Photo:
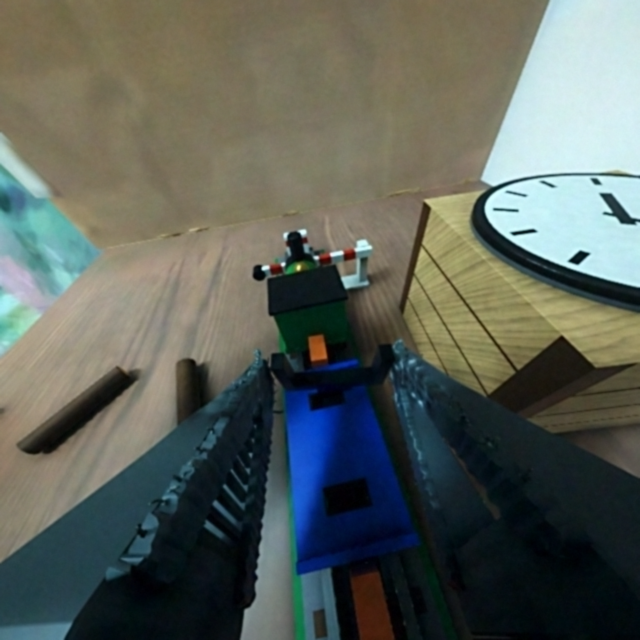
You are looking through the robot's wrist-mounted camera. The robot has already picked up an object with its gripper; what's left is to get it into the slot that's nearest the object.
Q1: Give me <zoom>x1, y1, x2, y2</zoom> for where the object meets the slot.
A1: <zoom>280, 320, 410, 450</zoom>
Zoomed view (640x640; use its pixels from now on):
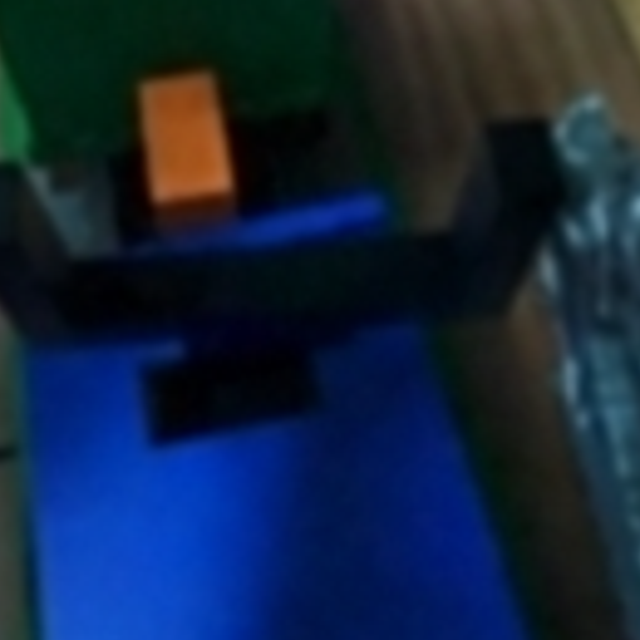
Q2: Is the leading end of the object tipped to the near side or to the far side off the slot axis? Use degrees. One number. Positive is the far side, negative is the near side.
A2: 7
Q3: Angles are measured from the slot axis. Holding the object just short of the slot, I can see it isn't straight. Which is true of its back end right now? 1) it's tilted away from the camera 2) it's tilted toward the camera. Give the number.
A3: 2
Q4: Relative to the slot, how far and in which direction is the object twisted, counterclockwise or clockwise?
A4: It's twisted 8° clockwise.
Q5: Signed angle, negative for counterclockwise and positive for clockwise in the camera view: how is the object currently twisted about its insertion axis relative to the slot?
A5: 8°
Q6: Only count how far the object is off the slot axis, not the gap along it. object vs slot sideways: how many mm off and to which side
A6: 6.4 mm, right
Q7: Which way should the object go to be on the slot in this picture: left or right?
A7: left
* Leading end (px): (266, 324)
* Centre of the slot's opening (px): (228, 387)
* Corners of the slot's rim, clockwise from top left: (145, 370), (297, 336), (315, 404), (156, 440)
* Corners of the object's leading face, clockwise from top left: (186, 301), (342, 289), (350, 349), (189, 361)
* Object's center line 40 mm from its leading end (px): (253, 192)
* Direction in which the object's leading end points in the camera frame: [0.08, 0.55, 0.83]
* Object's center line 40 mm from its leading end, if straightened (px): (239, 147)
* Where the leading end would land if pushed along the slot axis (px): (276, 385)
